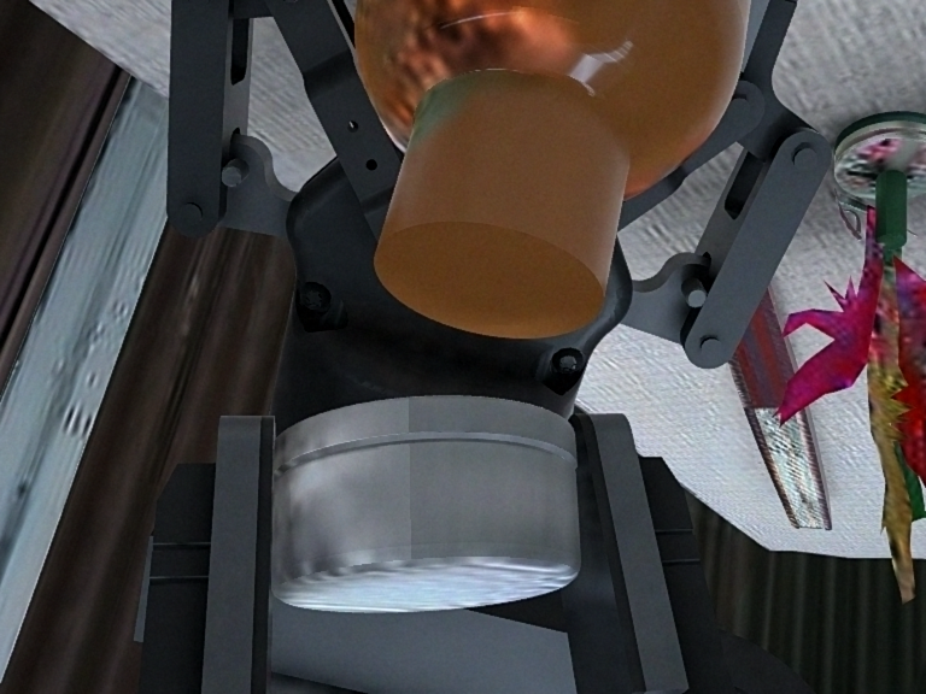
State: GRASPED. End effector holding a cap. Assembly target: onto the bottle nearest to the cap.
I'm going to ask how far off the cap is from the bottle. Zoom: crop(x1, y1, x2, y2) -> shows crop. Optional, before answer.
crop(90, 80, 660, 650)
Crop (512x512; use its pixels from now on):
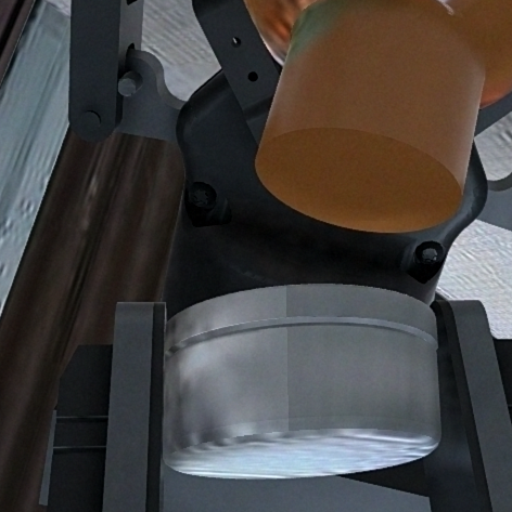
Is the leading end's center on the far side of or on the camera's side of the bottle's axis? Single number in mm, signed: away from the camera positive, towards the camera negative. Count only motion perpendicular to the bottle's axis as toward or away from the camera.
0
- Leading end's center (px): (299, 330)
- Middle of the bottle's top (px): (357, 185)
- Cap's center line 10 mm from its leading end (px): (303, 395)
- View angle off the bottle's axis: 62 degrees
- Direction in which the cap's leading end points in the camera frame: [-0.07, -0.92, 0.39]
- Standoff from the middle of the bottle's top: 26 mm
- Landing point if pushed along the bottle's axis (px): (332, 180)
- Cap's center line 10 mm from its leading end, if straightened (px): (285, 394)
